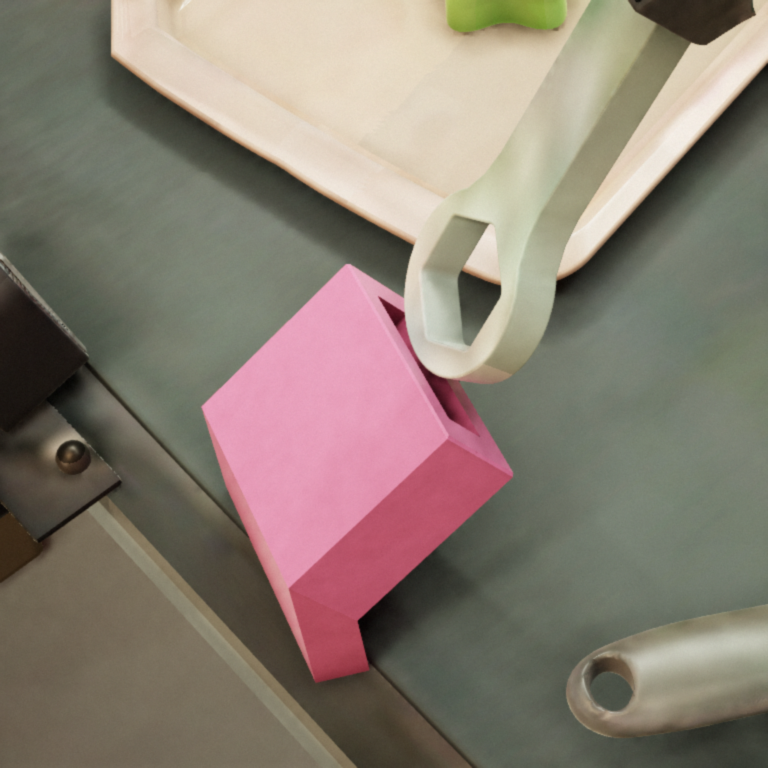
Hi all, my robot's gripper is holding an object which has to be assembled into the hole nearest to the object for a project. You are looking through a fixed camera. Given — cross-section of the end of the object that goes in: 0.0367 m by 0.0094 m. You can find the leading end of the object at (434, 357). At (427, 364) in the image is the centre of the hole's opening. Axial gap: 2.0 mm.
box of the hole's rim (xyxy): [377, 295, 480, 437]
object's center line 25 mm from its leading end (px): (495, 259)
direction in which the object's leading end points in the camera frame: [-0.45, 0.74, 0.50]
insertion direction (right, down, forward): [-0.69, 0.67, 0.27]
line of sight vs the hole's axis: 75°
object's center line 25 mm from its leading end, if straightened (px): (525, 270)
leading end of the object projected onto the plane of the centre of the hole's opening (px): (427, 364)
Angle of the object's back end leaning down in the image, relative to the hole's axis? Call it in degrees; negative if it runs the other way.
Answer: -13
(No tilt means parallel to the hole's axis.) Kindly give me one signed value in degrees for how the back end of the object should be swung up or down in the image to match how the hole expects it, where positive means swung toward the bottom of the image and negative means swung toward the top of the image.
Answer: +13°
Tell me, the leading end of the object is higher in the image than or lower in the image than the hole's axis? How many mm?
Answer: 0.1 mm higher
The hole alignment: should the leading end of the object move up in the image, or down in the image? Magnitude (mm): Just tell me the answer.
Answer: 0.1 mm down
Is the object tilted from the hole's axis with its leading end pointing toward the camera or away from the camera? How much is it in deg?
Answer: 15° away
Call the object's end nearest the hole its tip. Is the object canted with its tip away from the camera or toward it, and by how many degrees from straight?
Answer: Tip away from the camera, 15°
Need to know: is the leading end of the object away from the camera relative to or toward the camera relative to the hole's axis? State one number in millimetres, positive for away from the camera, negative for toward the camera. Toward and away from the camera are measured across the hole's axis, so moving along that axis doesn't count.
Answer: -0.1
